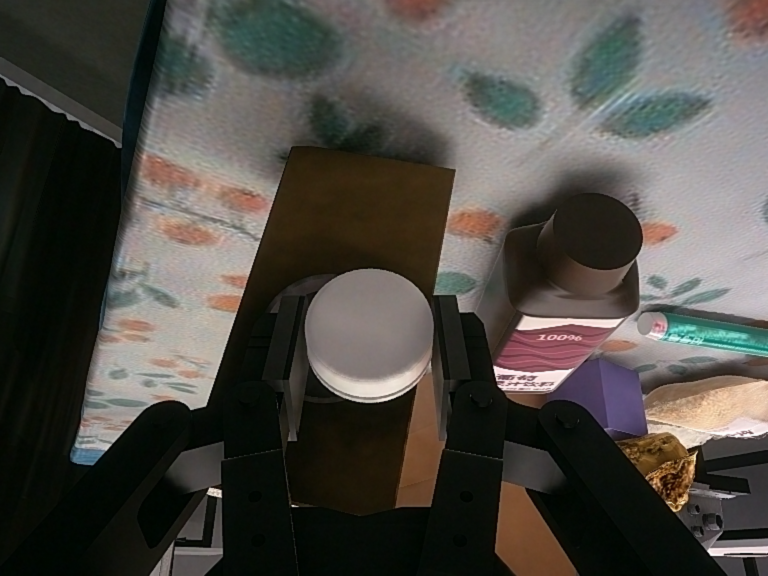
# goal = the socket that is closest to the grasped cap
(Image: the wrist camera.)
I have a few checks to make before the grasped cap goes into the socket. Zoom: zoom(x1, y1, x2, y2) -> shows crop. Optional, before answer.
zoom(190, 166, 600, 576)
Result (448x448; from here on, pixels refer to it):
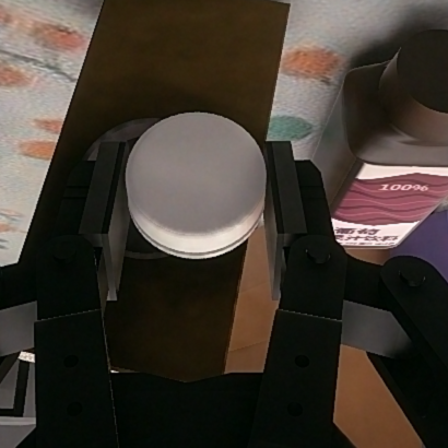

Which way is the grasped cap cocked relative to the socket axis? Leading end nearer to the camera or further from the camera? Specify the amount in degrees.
Nearer, 5 degrees

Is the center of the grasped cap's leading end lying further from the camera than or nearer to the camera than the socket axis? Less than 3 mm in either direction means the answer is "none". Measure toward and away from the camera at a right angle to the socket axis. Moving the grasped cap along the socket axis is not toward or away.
Nearer

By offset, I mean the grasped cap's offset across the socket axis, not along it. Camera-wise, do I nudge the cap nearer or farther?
farther

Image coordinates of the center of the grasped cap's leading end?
(196, 193)

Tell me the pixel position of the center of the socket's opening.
(149, 185)

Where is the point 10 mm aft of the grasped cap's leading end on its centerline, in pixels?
(196, 177)

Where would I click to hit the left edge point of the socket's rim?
(79, 194)

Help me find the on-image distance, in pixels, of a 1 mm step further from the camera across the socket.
3.3

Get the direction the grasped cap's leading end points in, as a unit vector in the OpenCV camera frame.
[0.00, 0.50, 0.86]

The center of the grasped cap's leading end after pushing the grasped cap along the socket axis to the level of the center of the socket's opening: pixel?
(197, 202)

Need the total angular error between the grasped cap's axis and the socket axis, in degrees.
5 degrees
